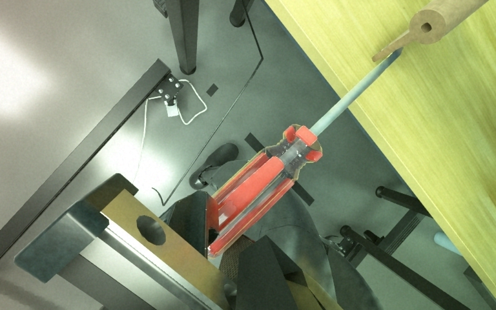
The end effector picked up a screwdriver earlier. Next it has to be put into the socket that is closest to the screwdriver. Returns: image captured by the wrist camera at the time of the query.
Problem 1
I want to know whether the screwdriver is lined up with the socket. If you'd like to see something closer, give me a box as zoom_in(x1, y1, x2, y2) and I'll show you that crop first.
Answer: zoom_in(350, 0, 450, 100)
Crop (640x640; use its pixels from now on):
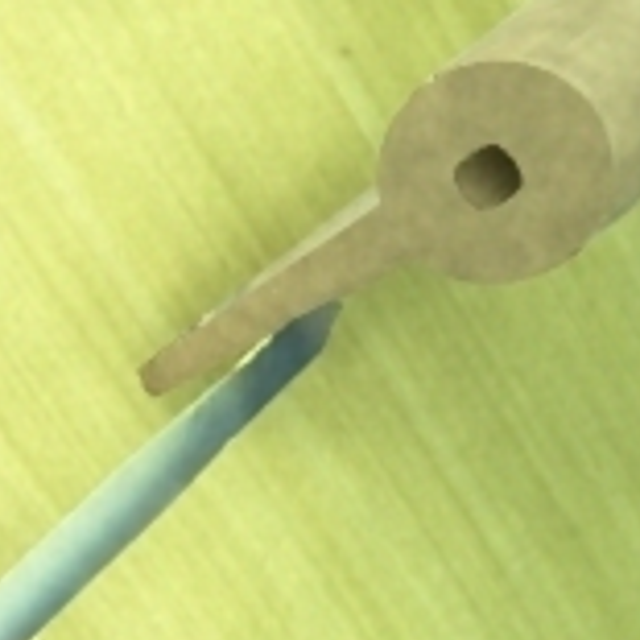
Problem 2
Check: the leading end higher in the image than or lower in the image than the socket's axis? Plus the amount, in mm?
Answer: Lower, 0.5 mm
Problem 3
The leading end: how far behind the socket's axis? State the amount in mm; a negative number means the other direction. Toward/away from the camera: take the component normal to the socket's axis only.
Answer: -0.1
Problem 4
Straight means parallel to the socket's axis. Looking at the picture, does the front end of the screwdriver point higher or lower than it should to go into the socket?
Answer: higher
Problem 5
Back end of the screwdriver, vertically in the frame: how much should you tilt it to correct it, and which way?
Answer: 5°, up
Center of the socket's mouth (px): (487, 177)
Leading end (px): (334, 305)
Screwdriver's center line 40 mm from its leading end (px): (42, 583)
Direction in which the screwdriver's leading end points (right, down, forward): [0.73, -0.67, 0.12]
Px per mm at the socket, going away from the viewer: 11.2
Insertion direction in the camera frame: [0.78, -0.61, 0.10]
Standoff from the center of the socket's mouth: 20.7 mm
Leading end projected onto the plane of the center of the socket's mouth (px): (491, 181)
